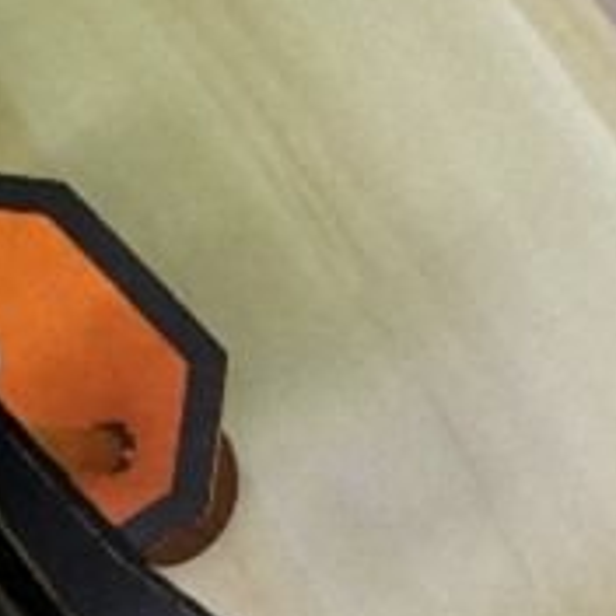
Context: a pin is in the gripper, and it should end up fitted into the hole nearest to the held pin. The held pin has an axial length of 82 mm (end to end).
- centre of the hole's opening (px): [108, 449]
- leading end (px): [103, 451]
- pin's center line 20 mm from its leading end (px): [58, 448]
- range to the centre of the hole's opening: 17.0 cm
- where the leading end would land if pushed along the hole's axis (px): [104, 451]
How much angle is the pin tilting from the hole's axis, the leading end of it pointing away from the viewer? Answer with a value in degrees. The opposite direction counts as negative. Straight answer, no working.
-3.4
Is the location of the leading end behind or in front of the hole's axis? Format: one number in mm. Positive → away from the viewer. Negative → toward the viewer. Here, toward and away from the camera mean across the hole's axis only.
0.7
